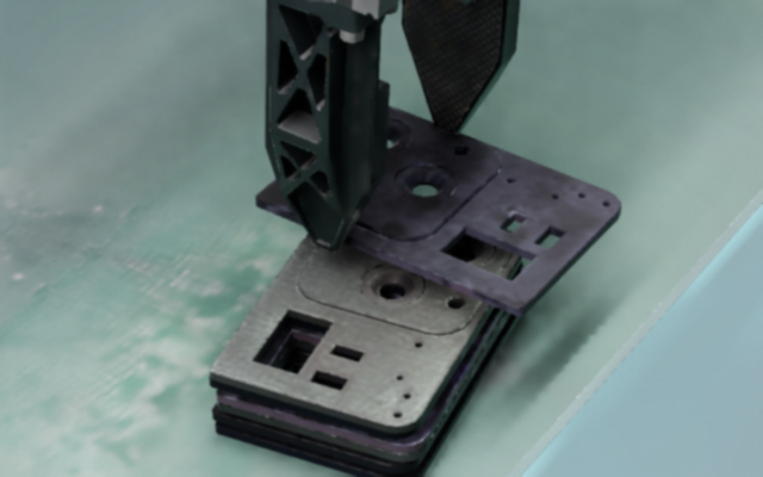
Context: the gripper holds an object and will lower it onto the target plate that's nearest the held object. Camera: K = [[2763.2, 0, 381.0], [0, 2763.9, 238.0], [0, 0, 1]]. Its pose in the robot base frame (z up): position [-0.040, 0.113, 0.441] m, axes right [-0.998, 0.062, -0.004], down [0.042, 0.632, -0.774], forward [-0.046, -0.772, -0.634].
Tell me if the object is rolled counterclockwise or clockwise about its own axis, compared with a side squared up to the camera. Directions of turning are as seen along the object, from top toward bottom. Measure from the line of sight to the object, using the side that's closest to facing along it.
Clockwise
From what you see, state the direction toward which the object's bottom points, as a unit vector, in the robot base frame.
[0.02, 0.02, -1.00]
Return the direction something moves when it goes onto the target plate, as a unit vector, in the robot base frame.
[0.00, 0.00, -1.00]
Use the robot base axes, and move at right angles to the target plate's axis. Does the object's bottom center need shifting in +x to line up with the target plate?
Yes
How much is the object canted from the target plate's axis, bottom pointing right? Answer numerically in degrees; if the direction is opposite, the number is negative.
-1
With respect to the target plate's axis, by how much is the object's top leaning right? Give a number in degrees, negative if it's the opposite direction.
1
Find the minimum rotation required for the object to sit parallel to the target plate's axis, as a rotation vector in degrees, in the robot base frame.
[-1, 1, 0]
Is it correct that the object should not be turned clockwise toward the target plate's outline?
Yes
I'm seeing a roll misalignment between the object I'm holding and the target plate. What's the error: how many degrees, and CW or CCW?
10° CW
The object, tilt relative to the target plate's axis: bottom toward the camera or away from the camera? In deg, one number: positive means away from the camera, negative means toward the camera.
-1
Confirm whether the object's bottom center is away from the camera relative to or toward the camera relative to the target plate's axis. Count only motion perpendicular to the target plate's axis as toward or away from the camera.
Away
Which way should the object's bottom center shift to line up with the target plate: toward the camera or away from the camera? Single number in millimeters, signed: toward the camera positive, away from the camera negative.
12.6
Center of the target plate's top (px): (409, 262)
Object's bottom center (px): (441, 206)
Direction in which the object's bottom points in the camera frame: [-0.01, 0.79, 0.62]
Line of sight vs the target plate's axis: 50°
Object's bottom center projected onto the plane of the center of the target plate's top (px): (441, 229)
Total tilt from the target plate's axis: 2°
